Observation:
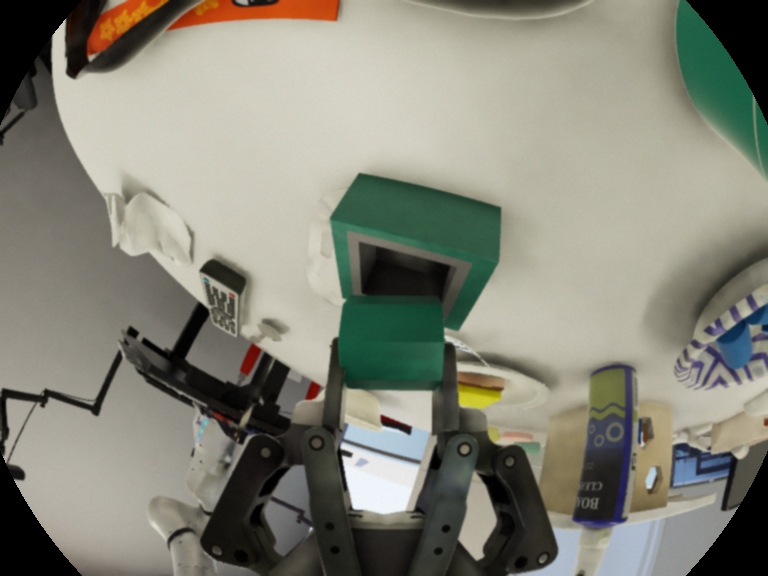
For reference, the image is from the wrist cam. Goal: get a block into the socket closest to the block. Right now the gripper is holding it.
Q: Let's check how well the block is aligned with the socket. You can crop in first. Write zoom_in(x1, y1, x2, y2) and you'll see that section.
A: zoom_in(320, 160, 530, 370)
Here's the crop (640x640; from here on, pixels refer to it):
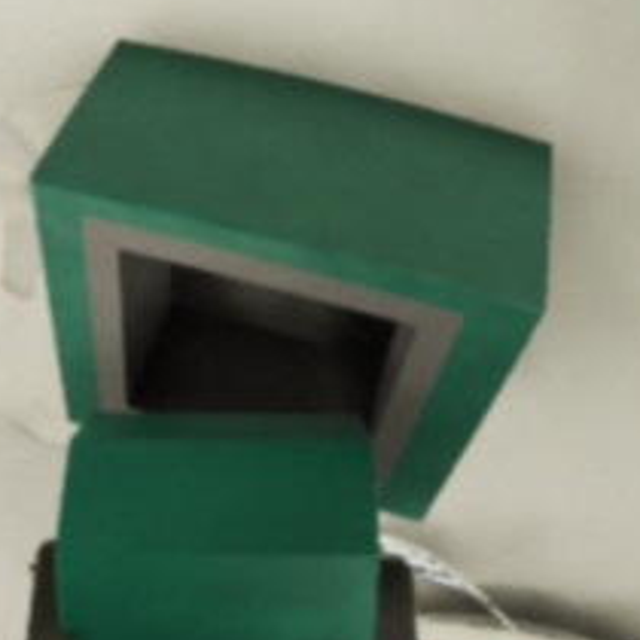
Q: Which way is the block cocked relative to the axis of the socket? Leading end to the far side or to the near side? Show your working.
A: If it were straight, the block would be seen about 61° from end-on
It's seen about 59° from end-on
Its back end leans 61 - 59 = 2° to the near side, so its leading end points to the far side
Final answer: far side
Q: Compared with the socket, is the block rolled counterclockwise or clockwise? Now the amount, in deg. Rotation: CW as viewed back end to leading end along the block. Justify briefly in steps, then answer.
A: Across its leading end, its midline runs from (99, 440) to (354, 442)
Matched to the socket, that would run from (97, 434) to (352, 448)
So it's rolled about 5° counterclockwise
Final answer: counterclockwise, 5 degrees
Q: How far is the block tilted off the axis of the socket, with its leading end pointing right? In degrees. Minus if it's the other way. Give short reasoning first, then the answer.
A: Leading end at (226, 441)
30 mm back along its center line: (220, 625)
If it were straight, that would be at (166, 617)
The difference has a component of 52.9 px right
At about 7.14 px/mm, that's 52.9 / 7.14 = 7.4 mm
Its back end leans asin(7.4 / 30) = 14° that way, so its leading end points left
Final answer: -14
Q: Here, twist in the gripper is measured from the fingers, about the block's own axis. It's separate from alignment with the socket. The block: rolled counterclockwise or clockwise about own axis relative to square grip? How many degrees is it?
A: counterclockwise, 7 degrees
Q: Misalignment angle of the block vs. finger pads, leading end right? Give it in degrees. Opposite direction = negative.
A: 0
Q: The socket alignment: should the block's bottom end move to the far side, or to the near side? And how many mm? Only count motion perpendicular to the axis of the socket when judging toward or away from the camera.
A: near side, 11.9 mm
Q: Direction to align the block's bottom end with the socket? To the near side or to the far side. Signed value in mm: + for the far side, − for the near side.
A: -11.9
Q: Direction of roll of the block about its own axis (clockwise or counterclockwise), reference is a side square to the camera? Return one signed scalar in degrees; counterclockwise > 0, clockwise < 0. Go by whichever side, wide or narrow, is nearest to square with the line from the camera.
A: 2
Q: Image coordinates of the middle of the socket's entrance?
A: (252, 372)
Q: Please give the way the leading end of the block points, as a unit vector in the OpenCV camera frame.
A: [0.05, -0.83, 0.56]
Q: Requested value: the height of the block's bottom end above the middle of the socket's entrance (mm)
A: 5.8 mm
